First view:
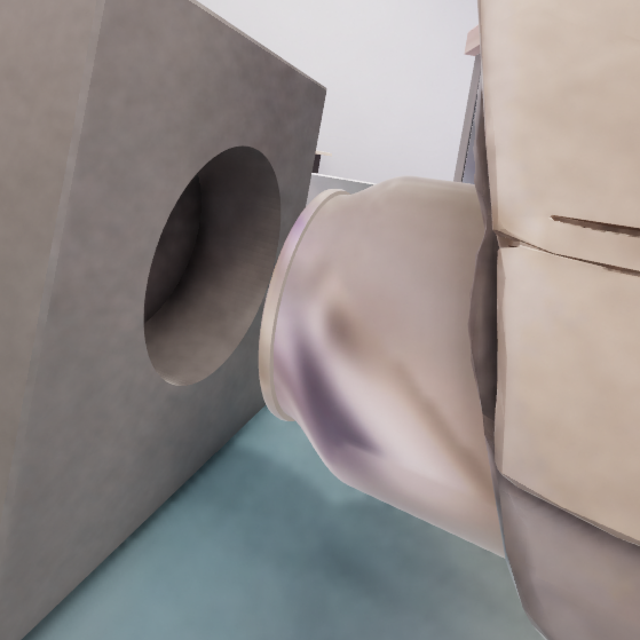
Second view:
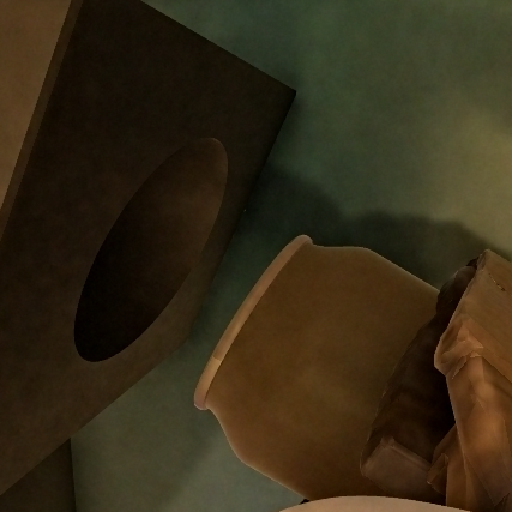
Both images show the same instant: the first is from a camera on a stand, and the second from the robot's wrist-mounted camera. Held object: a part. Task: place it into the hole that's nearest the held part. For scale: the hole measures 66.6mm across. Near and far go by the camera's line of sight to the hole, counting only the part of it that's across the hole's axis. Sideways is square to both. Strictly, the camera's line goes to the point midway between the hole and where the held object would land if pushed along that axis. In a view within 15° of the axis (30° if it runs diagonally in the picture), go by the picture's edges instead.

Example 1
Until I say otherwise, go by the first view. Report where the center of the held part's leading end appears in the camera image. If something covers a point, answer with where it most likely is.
(315, 297)

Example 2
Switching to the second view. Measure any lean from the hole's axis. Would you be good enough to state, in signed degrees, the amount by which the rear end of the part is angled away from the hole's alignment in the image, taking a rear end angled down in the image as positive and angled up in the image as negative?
+4°

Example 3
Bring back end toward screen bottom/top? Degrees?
Toward screen top, 4°

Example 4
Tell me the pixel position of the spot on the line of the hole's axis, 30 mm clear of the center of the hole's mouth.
(262, 298)

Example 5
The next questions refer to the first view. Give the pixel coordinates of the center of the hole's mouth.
(227, 261)

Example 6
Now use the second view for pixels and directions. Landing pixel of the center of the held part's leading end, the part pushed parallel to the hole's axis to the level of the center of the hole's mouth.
(156, 269)

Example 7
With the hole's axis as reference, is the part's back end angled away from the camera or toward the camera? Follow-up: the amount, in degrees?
Toward, 1°

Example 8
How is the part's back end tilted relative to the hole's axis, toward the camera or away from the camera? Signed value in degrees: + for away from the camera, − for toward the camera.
-1

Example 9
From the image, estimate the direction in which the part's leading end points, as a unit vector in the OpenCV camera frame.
[-0.86, -0.51, -0.03]

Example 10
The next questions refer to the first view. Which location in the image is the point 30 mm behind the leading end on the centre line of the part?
(440, 332)

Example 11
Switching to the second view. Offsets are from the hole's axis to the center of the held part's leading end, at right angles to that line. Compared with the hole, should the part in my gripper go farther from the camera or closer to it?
It should go closer to the camera.

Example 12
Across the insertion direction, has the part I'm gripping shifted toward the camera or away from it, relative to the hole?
It has shifted away from the camera.

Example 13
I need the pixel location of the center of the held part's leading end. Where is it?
(252, 316)

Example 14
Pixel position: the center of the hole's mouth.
(163, 249)

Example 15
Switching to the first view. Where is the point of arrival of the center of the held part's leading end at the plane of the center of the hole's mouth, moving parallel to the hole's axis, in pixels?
(215, 266)

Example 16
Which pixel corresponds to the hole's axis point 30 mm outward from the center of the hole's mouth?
(326, 290)

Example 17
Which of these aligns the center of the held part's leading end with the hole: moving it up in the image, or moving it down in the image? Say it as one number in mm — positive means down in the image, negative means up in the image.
-2

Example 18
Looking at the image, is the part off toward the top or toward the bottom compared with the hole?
It's off toward the bottom of the image.
